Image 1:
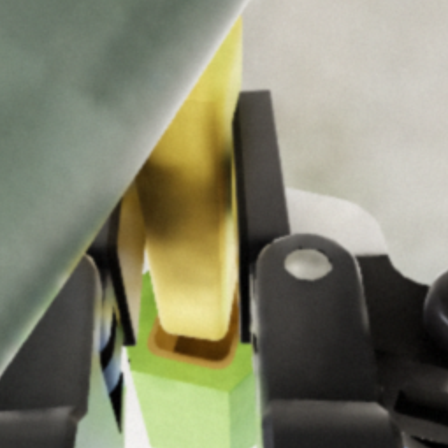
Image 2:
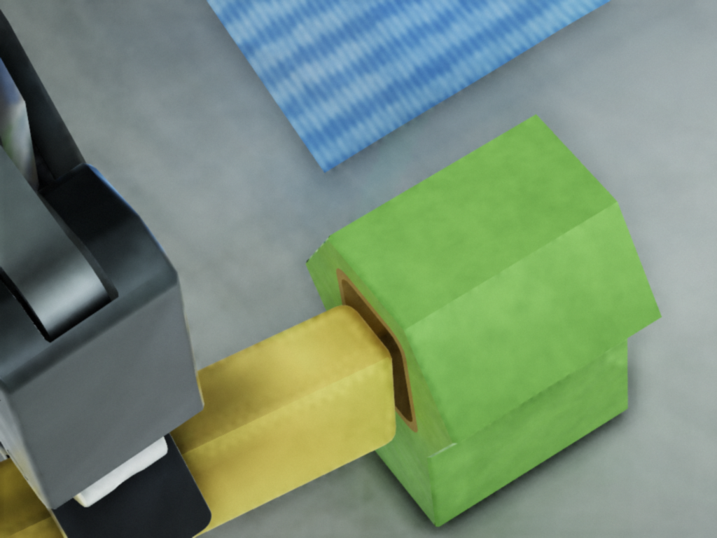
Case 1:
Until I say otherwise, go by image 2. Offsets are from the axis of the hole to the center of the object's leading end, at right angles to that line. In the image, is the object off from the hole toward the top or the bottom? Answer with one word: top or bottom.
bottom
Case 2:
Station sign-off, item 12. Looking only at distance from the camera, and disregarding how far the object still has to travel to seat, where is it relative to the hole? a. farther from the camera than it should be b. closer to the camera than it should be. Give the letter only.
a
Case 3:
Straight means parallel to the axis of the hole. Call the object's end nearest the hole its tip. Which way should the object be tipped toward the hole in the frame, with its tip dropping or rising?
rising
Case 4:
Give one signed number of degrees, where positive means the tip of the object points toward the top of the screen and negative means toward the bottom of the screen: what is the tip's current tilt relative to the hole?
-5.5
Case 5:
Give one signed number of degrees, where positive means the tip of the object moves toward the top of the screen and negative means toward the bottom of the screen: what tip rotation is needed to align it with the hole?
5.5
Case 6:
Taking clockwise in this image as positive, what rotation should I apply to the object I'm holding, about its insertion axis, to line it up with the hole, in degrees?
+5.2°
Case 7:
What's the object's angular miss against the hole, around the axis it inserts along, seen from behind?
5.2 degrees counterclockwise
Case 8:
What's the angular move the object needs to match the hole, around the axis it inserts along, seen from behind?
5.2 degrees clockwise
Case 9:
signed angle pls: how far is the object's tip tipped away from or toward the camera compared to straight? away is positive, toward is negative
+4.7°
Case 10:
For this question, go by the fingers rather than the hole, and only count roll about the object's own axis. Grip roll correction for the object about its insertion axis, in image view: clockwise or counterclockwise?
counterclockwise
